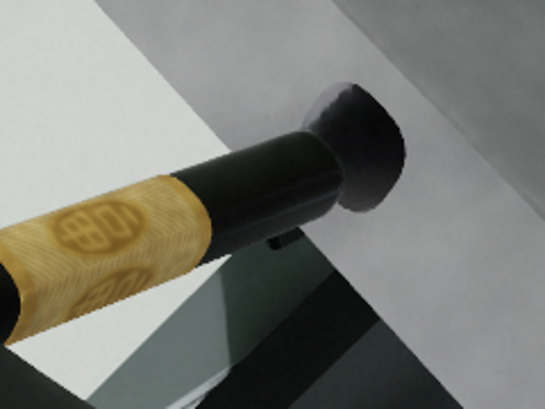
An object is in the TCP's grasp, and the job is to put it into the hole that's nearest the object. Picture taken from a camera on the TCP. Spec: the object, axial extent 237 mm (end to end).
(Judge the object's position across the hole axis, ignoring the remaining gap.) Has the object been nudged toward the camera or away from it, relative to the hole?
Toward it

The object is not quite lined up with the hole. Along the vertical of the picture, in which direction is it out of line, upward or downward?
Downward
